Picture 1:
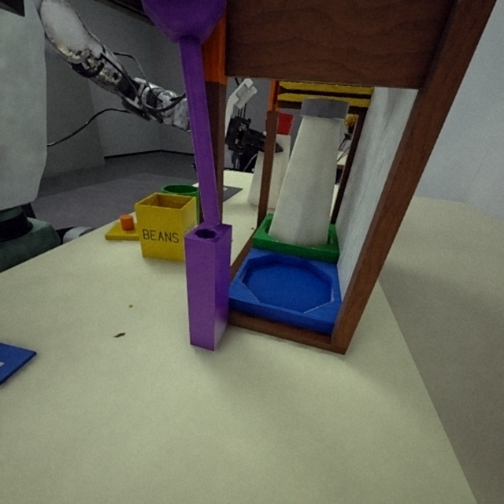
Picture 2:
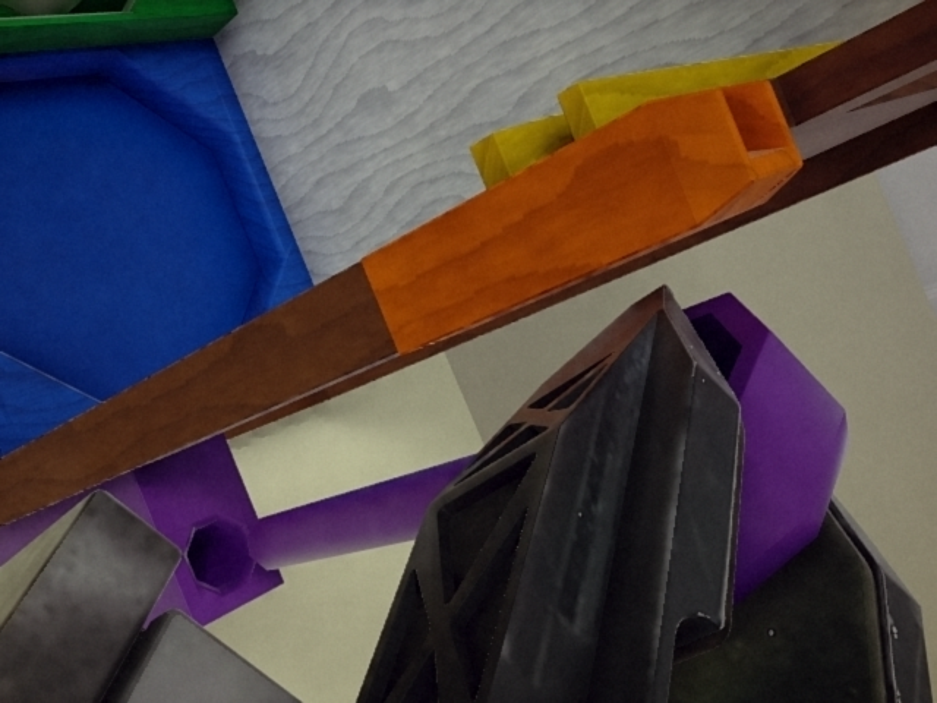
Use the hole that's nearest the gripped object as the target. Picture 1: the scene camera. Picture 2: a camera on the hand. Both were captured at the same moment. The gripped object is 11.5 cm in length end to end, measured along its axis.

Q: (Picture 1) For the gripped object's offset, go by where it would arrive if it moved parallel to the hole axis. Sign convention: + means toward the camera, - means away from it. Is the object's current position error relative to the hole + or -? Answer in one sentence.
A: The error is +.

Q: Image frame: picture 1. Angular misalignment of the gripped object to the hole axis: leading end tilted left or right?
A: Right

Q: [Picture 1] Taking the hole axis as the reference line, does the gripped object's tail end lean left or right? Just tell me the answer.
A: Left

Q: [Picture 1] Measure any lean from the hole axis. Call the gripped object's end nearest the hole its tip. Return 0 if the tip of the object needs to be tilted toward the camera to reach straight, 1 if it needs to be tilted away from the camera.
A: 1
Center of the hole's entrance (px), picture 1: (206, 233)
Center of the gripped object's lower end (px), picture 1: (212, 224)
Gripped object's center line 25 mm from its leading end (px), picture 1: (206, 180)
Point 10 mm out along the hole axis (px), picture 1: (206, 217)
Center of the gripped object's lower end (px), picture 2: (265, 544)
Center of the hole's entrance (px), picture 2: (221, 553)
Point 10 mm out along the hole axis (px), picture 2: (251, 545)
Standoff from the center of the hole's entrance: 7.3 mm
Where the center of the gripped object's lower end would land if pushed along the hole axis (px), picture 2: (243, 550)
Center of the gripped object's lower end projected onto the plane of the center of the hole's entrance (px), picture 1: (212, 235)

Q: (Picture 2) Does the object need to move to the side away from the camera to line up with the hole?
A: No

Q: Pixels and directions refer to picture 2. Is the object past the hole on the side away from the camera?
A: Yes
